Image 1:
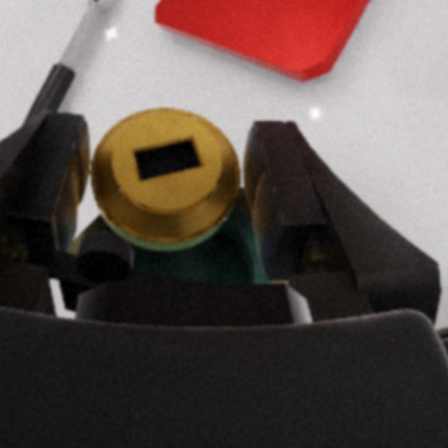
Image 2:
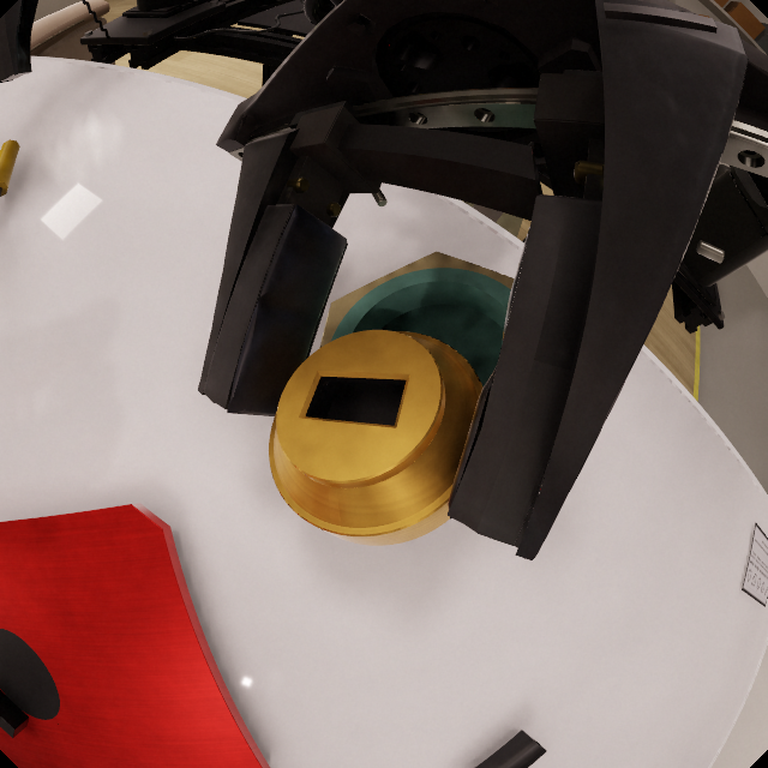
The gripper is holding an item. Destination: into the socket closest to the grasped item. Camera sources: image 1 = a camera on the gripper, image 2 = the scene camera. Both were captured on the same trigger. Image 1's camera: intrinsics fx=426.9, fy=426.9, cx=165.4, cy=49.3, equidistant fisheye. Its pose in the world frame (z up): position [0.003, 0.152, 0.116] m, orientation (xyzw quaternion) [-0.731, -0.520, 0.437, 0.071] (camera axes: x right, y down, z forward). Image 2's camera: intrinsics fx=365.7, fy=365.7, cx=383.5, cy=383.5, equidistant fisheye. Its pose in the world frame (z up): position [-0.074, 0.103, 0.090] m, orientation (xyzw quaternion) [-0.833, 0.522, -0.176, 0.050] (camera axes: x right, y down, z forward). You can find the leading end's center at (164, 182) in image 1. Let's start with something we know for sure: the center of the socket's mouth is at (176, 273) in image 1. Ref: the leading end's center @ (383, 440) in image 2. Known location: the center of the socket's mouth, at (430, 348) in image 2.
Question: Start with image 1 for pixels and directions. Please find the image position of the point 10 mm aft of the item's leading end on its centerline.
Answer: (166, 169)

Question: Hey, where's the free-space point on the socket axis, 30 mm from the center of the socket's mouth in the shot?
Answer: (170, 237)

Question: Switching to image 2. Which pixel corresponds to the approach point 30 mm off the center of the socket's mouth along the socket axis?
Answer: (405, 259)

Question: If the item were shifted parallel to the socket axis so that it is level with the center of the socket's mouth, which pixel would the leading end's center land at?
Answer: (390, 450)

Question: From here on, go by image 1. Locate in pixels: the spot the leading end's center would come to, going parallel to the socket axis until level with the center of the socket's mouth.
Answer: (166, 192)

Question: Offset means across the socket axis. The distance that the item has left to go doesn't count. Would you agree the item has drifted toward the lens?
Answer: No

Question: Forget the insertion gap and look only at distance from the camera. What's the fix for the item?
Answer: Move it toward the camera.

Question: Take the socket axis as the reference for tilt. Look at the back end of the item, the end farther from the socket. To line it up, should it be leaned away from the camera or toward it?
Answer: Away

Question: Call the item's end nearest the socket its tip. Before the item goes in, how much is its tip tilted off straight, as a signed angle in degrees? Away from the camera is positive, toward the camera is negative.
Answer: +6°

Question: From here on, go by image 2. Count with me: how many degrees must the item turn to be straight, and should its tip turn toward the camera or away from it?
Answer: 8 degrees, away from the camera.

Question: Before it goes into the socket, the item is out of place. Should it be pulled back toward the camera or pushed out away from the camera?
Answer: Pushed out
